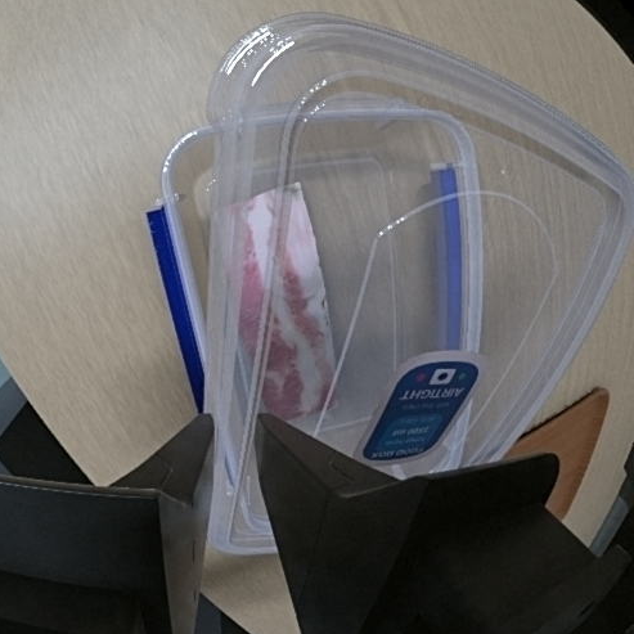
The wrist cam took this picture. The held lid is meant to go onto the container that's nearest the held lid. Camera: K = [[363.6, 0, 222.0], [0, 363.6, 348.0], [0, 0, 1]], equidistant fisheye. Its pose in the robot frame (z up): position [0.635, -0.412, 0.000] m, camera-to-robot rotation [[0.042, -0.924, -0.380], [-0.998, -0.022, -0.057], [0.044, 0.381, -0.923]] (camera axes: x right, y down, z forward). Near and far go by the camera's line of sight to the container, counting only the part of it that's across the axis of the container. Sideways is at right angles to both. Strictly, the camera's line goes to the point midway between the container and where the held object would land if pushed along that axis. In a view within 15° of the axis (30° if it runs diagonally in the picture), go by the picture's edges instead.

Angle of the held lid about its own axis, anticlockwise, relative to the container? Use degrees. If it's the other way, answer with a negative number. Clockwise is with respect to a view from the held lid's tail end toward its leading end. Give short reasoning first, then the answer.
Across its leading end, its midline runs from (197, 396) to (524, 385)
Matched to the container, that would run from (203, 431) to (540, 355)
So it's rolled about 14° clockwise
Answer: -14
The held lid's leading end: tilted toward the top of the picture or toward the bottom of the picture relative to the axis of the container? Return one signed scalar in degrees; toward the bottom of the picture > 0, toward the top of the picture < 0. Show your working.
Leading end at (402, 393)
10 mm back along its center line: (413, 413)
If it were straight, that would be at (415, 407)
The difference has a component of 5.8 px toward the bottom of the picture
At about 2.94 px/mm, that's 5.8 / 2.94 = 2.0 mm
Its tail end leans asin(2.0 / 10) = 12° that way, so its leading end points toward the top of the picture
Answer: -12
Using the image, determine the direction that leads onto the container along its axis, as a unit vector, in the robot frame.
[0.00, 0.00, -1.00]
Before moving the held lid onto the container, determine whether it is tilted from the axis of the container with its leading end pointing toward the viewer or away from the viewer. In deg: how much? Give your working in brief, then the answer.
If it were straight, the held lid would be seen about 42° from end-on
It's seen about 54° from end-on
Its tail end leans 54 - 42 = 12° away from the viewer, so its leading end points toward the viewer
Answer: 12° toward
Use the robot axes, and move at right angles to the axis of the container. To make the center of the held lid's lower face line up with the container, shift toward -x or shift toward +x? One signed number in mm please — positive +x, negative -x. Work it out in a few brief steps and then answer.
Move toward the bottom of the picture ≈ 2.4 mm, along [-0.77, 0.64, 0.00]
Move away from the viewer ≈ -1.4 mm, along [-0.64, -0.77, 0.00]
x: 2.4 × -0.77 + -1.4 × -0.64 = -1.0 mm
Answer: -1.0
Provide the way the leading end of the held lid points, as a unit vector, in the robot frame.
[0.27, 0.02, -0.96]
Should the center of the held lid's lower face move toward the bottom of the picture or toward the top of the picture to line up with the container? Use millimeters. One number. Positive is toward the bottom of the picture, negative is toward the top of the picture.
2.4
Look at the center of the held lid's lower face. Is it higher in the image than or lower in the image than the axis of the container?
Higher
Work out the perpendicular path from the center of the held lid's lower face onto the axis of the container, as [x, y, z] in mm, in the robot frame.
[-0.9, 2.6, 0.0]
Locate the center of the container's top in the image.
(363, 360)
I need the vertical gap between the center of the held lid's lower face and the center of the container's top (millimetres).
30.4
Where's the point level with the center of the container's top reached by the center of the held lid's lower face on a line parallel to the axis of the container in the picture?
(369, 358)
